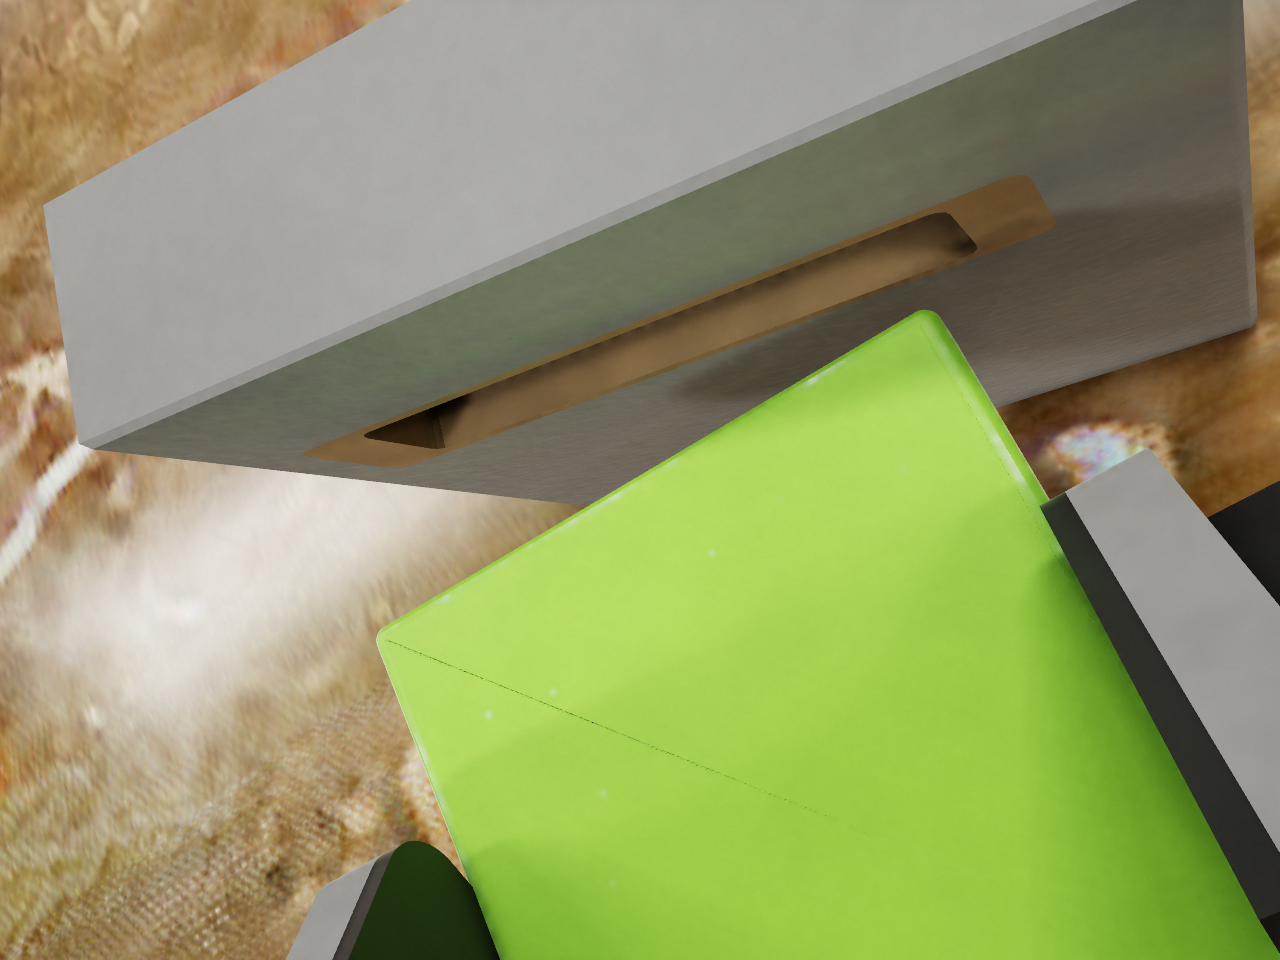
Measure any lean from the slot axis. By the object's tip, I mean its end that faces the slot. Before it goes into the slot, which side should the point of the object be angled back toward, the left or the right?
It should be angled back toward the right.
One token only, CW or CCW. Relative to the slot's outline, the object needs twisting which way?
CCW
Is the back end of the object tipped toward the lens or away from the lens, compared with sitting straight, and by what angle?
Toward the lens, 8°
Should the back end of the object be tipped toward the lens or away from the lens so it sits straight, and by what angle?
Away from the lens, 8°
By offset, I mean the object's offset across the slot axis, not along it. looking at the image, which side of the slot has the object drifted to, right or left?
left
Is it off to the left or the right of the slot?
left
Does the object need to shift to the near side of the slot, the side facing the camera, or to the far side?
far
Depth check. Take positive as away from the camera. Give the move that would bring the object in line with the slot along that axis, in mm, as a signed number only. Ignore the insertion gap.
+4
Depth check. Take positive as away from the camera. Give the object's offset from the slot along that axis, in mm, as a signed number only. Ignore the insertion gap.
-4
